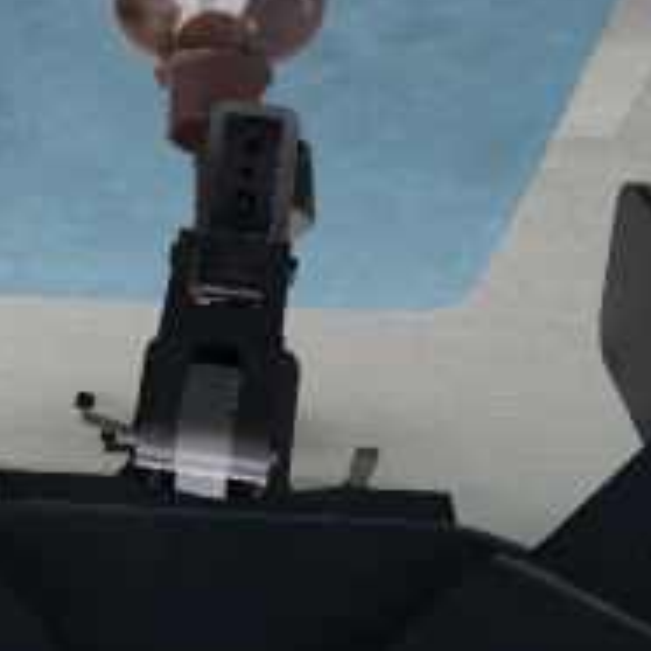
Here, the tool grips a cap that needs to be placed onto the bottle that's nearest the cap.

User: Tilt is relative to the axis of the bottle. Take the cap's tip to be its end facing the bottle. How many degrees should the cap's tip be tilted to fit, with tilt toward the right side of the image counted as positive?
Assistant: 4°

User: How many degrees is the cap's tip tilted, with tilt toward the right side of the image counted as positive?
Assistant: -4°

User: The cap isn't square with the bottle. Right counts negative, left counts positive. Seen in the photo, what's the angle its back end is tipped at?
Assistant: -4°

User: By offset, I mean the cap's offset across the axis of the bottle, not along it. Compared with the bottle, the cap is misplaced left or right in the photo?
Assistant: Right

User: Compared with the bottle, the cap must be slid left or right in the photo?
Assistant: Left

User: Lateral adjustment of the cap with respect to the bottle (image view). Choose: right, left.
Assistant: Left
